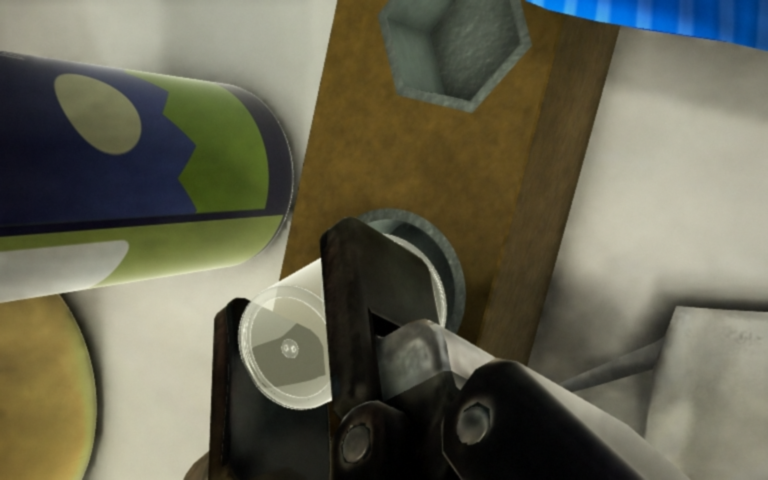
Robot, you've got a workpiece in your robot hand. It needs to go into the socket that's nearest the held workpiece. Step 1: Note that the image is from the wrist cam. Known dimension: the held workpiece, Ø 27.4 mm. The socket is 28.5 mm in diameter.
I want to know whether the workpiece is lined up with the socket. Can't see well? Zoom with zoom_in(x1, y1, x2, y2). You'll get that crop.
zoom_in(210, 170, 470, 430)
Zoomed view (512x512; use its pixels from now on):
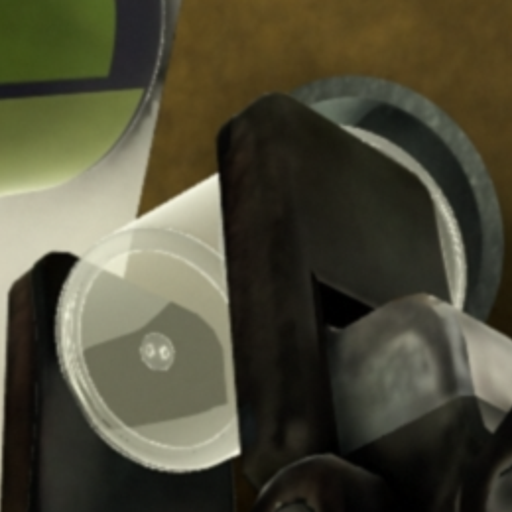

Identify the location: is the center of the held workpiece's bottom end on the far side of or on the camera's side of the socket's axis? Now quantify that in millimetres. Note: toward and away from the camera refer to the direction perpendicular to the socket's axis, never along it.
camera's side, 0.4 mm

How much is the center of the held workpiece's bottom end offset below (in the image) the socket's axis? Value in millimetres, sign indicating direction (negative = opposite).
1.9

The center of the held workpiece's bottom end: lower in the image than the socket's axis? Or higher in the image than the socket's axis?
lower

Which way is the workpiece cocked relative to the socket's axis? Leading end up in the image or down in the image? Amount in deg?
up, 6°

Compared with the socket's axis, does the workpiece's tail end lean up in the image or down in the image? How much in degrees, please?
down, 6°
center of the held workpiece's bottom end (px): (340, 259)
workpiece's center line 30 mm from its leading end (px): (175, 342)
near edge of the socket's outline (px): (476, 202)
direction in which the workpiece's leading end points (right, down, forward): [0.46, -0.16, 0.87]
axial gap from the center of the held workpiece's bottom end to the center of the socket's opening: 4.7 mm
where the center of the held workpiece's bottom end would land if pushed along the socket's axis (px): (362, 253)
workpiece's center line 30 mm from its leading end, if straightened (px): (171, 307)
